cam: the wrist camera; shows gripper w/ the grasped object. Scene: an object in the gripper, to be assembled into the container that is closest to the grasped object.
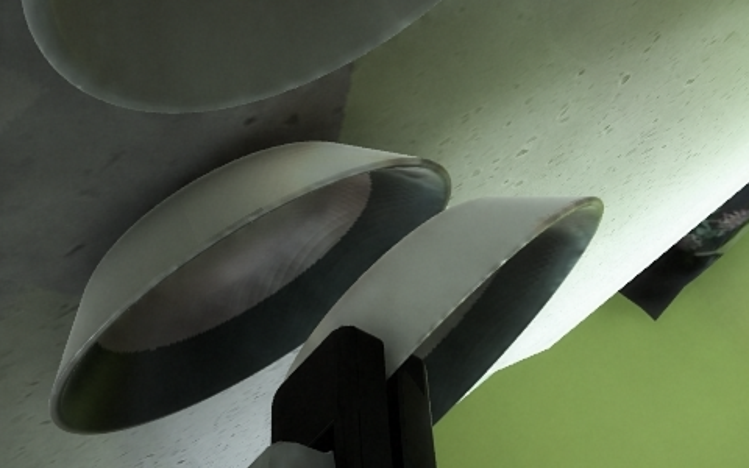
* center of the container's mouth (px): (269, 301)
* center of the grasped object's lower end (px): (381, 300)
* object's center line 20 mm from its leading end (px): (452, 369)
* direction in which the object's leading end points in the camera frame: [-0.72, -0.65, 0.23]
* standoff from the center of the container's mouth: 13.6 mm
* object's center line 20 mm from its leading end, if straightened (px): (437, 382)
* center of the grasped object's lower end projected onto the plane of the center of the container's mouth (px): (345, 246)
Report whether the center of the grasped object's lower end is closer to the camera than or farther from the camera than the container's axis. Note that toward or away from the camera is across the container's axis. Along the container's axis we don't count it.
closer
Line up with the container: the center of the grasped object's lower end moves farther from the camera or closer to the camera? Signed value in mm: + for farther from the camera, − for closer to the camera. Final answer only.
2.4
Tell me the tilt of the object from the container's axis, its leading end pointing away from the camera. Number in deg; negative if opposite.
0
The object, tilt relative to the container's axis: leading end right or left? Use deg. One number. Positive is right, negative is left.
-11
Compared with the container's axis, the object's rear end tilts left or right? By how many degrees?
right, 11°
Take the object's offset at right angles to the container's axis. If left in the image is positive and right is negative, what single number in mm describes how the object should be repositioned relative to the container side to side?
+18.7 mm
